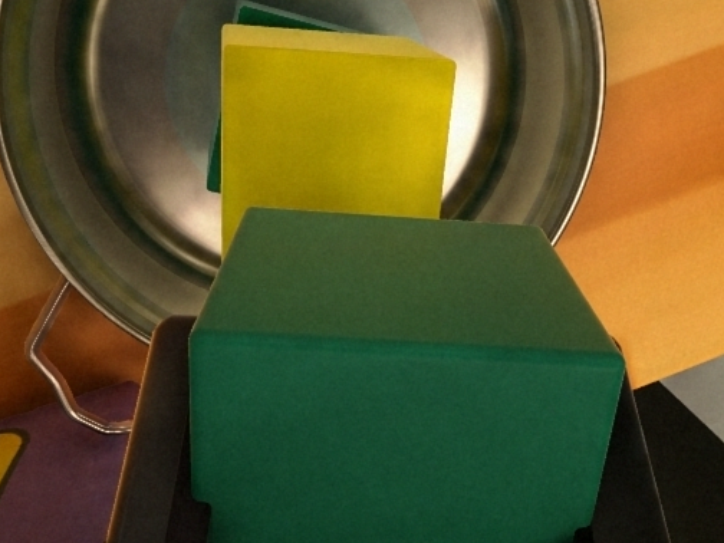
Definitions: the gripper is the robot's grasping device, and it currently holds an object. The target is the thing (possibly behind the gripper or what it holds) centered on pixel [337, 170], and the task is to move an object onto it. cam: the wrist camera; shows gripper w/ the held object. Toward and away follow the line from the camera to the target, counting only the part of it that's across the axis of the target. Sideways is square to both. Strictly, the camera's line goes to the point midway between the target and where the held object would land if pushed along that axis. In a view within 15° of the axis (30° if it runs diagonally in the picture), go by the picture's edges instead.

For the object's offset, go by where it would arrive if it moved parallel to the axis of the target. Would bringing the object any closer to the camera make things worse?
No
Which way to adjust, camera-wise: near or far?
Near.
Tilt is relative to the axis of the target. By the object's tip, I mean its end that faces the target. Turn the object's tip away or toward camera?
toward
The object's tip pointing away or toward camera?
away
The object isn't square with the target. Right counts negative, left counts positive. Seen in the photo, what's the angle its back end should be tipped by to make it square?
-8°
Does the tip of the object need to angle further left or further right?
Further left
